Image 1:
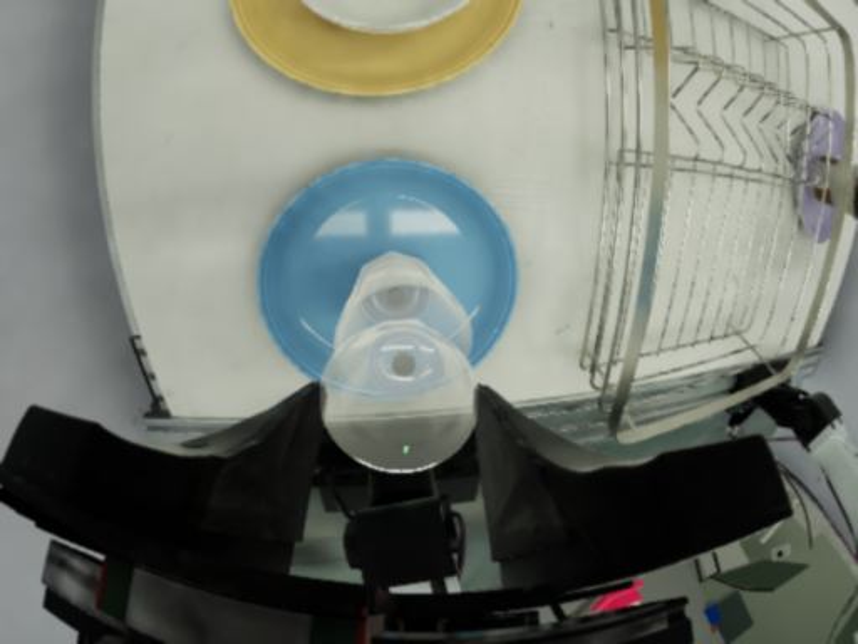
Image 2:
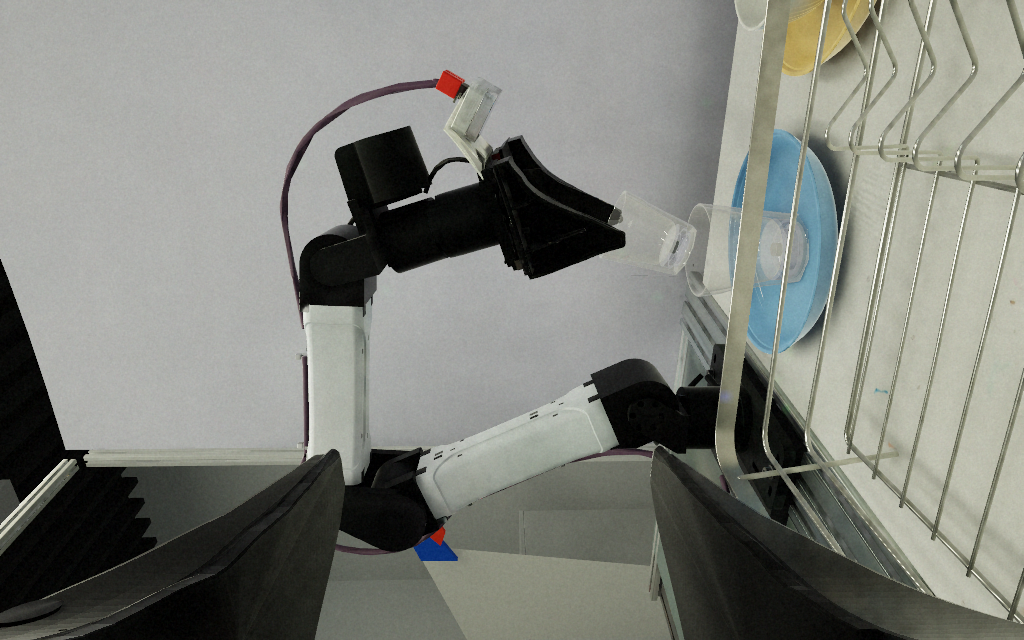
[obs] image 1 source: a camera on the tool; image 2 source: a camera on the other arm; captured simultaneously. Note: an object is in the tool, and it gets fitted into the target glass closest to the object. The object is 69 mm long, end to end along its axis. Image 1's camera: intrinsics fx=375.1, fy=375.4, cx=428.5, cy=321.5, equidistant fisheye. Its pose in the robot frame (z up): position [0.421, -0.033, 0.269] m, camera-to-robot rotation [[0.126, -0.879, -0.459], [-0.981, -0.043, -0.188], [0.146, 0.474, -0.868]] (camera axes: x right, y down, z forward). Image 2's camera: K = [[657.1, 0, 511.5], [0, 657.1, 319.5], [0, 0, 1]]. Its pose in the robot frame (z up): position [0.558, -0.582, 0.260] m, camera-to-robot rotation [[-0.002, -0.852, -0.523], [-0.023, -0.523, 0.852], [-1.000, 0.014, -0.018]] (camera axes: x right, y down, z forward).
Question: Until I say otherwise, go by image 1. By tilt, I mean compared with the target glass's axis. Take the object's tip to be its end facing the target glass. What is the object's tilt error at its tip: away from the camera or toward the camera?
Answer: The tip is off by 19.7° away from the camera.

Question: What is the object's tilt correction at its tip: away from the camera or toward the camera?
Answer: The tip needs 19.7° toward the camera.

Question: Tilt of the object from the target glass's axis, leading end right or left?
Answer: Right

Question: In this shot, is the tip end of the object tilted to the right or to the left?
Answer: It's tilted to the right.

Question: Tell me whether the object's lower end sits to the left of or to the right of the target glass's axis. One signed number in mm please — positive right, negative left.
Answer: -1.0

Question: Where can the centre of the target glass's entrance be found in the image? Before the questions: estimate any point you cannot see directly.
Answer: x=404, y=346

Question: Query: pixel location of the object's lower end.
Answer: x=404, y=358

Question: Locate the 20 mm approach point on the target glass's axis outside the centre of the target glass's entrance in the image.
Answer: x=407, y=366

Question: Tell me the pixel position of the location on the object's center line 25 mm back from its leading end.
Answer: x=402, y=371

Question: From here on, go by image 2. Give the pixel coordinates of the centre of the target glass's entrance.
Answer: x=697, y=250

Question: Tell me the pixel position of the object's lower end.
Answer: x=684, y=250

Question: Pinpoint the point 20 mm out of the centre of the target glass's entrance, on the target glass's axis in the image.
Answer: x=675, y=250

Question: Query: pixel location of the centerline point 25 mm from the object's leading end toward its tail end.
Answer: x=658, y=241

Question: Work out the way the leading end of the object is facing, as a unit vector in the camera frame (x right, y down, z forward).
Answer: [0.94, 0.33, 0.05]

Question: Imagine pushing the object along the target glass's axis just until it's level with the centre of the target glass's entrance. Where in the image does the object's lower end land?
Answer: x=697, y=250

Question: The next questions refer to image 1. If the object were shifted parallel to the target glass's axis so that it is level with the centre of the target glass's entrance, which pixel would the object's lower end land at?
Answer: x=402, y=347

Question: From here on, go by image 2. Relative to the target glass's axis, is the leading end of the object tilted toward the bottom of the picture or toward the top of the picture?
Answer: Down

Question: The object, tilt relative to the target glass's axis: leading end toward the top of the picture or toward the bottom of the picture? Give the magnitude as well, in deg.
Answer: Down, 20.2°

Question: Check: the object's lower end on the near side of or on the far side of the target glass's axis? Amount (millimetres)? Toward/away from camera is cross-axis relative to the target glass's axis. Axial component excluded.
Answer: Far side, 1.1 mm
